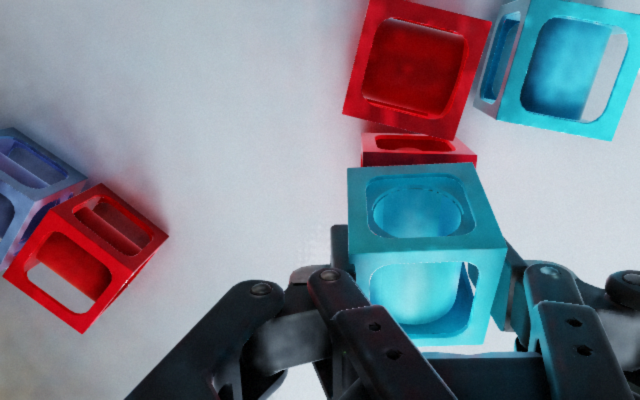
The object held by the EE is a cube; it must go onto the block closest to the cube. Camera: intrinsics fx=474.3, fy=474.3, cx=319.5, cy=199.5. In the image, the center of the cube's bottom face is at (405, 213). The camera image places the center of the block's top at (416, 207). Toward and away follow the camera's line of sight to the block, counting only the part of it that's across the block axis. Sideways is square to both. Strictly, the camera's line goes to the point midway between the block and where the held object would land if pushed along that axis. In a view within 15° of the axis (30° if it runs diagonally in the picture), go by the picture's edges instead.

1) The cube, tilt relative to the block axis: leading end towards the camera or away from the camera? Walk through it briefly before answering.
If it were straight, the cube would be seen about 20° from end-on
It's seen about 40° from end-on
Its rear end leans 40 - 20 = 20° away from the camera, so its leading end points towards the camera
=> towards
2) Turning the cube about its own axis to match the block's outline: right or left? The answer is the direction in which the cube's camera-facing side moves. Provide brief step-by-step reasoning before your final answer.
Across its leading end, its midline runs from (347, 215) to (464, 210)
Matched to the block, that would run from (347, 213) to (464, 212)
So it's rolled about 2° left
=> right
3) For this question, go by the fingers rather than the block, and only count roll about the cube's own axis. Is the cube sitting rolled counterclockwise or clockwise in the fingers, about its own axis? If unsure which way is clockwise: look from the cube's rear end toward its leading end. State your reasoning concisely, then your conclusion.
Across its leading end, its midline runs from (347, 215) to (464, 210)
Square in the fingers, that would run from (347, 214) to (464, 212)
So it's rolled about 2° counterclockwise
=> counterclockwise
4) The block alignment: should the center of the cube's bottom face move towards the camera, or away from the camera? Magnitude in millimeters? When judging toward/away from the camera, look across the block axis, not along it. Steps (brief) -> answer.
Leading end at (405, 213), block at (416, 207)
Gap along the axis ≈ 10.8 mm
Pushed straight on, it lands at (403, 204)
Its miss has a component of 7.1 px towards the camera
Scale that way ≈ 2.33 px/mm
Offset = 7.1 / 2.33 = 3.0 mm
=> 3.0 mm away
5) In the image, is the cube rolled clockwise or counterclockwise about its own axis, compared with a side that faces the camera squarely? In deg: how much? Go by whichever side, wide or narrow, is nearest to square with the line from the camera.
13° clockwise
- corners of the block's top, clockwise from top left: (362, 152), (478, 153), (467, 259), (359, 257)
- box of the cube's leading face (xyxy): [346, 161, 472, 257]
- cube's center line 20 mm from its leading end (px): (414, 248)
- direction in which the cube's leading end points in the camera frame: [0.00, -0.60, 0.80]
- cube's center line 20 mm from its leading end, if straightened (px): (411, 232)
